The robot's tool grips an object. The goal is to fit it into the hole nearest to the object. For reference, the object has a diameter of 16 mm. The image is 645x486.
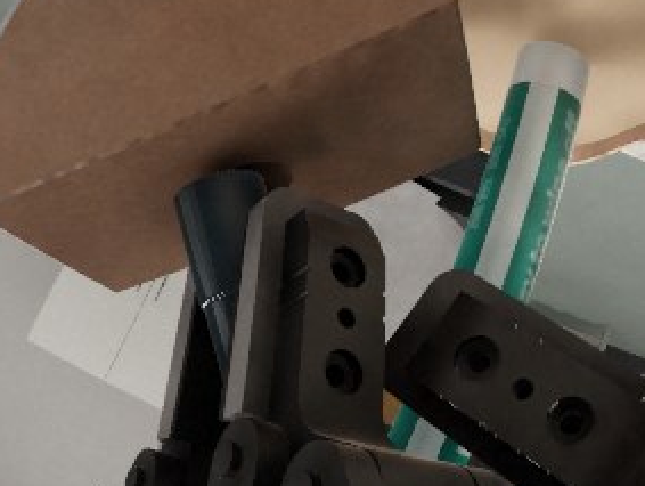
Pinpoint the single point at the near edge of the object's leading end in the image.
[212, 173]
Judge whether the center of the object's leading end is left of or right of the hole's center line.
Left
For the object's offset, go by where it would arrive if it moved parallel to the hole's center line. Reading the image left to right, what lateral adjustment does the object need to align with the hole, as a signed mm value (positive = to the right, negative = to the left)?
+5 mm
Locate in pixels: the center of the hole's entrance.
[248, 187]
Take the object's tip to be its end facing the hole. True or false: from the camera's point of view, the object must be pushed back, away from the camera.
True
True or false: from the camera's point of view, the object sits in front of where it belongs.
True
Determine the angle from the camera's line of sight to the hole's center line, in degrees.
62.9
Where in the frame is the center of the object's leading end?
[217, 189]
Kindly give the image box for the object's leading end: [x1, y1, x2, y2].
[172, 168, 262, 209]
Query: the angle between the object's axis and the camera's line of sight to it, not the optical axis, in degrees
69.3
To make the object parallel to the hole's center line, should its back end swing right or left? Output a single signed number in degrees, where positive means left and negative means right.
0.6
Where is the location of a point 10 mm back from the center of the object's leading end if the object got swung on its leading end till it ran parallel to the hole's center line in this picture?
[231, 241]
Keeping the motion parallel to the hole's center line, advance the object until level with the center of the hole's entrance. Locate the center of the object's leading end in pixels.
[213, 174]
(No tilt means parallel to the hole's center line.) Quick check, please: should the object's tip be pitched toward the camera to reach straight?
No
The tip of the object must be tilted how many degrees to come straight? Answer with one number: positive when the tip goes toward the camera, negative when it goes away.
-6.9°
